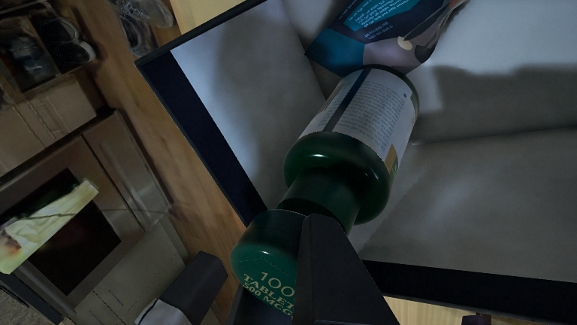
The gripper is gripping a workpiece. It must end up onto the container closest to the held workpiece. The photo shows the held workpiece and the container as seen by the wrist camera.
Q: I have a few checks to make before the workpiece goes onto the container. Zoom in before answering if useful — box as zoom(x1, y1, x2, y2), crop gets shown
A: zoom(220, 135, 410, 325)
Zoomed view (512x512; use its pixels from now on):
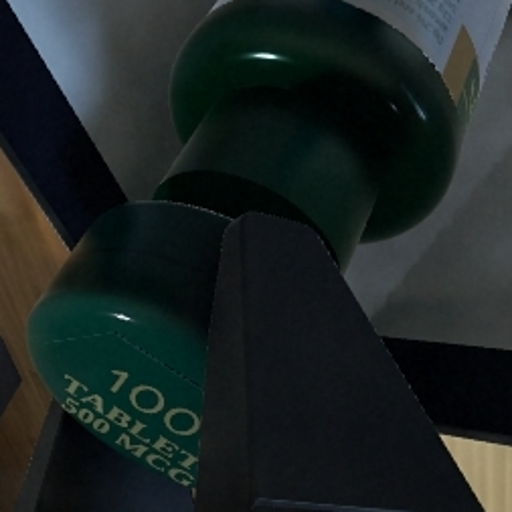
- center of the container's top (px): (242, 246)
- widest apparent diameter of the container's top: 207 px
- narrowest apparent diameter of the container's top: 117 px
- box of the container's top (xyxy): [150, 170, 340, 315]
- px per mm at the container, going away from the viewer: 3.7
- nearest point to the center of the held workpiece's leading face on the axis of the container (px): (206, 312)
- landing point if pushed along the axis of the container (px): (248, 233)

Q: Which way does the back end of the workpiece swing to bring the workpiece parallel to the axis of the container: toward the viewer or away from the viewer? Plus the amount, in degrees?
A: away, 1 degree

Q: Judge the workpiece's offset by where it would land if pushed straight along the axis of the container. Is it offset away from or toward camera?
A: Toward

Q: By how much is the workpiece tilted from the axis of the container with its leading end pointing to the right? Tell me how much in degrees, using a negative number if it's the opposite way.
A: -1
